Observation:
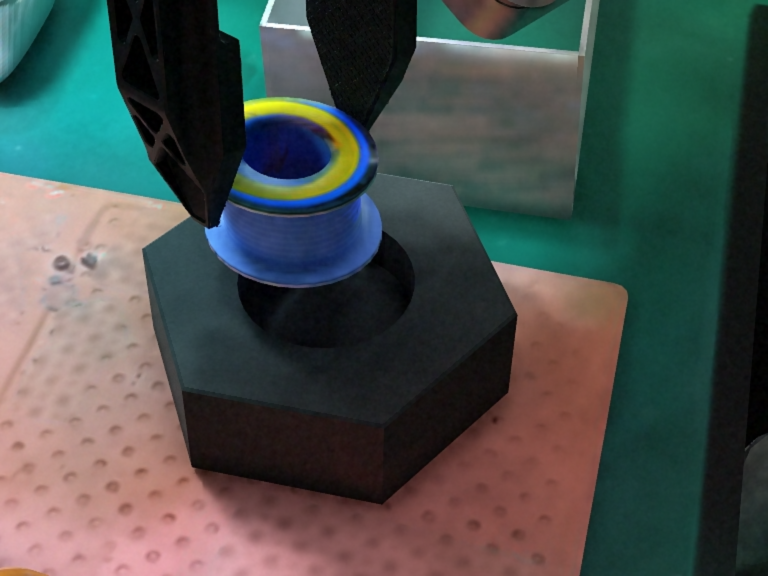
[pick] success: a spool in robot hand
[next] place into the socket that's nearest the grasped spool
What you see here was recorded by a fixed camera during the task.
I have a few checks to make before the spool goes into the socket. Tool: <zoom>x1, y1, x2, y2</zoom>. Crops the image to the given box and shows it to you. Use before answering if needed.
<zoom>90, 100, 530, 540</zoom>
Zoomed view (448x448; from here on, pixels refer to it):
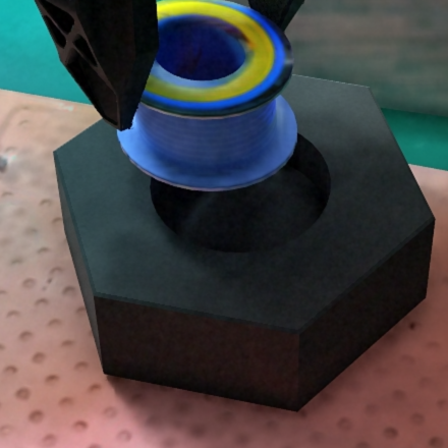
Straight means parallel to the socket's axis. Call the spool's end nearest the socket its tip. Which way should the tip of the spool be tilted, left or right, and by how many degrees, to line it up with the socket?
Right, 5 degrees
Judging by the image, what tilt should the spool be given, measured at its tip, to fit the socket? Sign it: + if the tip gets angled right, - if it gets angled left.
5°
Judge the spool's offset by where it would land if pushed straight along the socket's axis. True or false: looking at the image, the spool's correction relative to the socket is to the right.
True
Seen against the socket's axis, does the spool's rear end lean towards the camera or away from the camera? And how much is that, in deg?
5° away
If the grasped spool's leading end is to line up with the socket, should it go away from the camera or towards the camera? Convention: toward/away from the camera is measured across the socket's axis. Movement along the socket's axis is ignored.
towards
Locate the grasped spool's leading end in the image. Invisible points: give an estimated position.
(207, 129)
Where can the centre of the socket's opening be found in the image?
(240, 182)
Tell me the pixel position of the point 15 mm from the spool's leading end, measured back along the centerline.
(210, 79)
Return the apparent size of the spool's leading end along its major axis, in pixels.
181
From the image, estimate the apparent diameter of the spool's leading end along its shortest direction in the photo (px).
117
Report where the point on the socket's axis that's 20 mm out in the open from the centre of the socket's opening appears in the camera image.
(239, 123)
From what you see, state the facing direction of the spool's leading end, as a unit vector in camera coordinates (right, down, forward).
[-0.09, 0.74, 0.66]
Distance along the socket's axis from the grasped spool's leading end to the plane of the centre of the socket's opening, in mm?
13.3 mm
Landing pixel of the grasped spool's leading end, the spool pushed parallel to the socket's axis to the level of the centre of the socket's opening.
(208, 168)
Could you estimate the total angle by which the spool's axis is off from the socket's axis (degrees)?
7
